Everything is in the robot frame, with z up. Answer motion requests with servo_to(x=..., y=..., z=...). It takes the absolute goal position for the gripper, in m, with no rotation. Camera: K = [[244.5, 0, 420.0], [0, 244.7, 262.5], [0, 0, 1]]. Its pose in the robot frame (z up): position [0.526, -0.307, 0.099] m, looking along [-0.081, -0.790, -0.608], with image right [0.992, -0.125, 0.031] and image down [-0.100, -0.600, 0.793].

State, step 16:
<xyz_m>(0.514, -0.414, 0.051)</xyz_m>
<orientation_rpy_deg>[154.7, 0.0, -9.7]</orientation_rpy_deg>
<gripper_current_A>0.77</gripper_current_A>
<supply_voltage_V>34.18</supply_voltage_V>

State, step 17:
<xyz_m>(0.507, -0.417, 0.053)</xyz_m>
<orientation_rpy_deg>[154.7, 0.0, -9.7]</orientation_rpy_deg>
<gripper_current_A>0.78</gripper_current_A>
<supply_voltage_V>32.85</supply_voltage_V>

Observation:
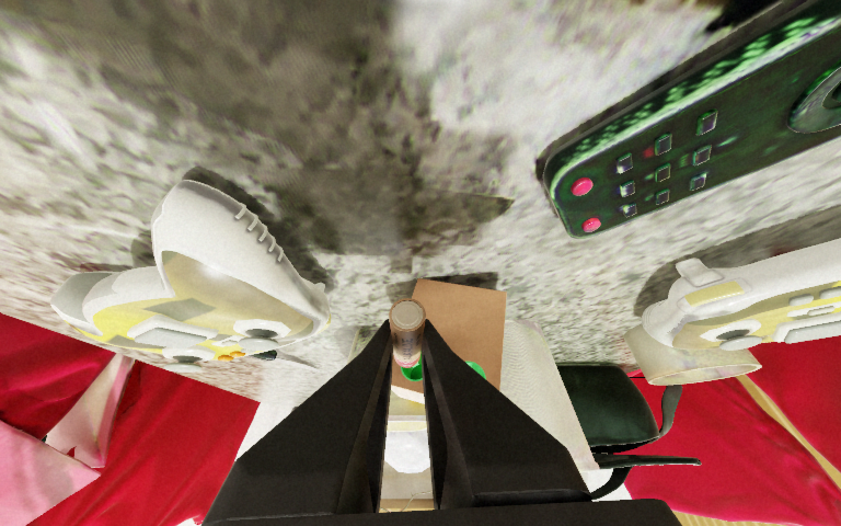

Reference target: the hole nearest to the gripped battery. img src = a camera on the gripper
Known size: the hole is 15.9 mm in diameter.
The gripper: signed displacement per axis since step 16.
(-0.007, -0.003, 0.002)
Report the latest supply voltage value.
32.85 V
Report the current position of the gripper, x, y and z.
(0.507, -0.417, 0.053)
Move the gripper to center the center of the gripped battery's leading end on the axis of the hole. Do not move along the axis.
servo_to(x=0.510, y=-0.417, z=0.056)
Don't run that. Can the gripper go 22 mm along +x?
servo_to(x=0.529, y=-0.417, z=0.053)
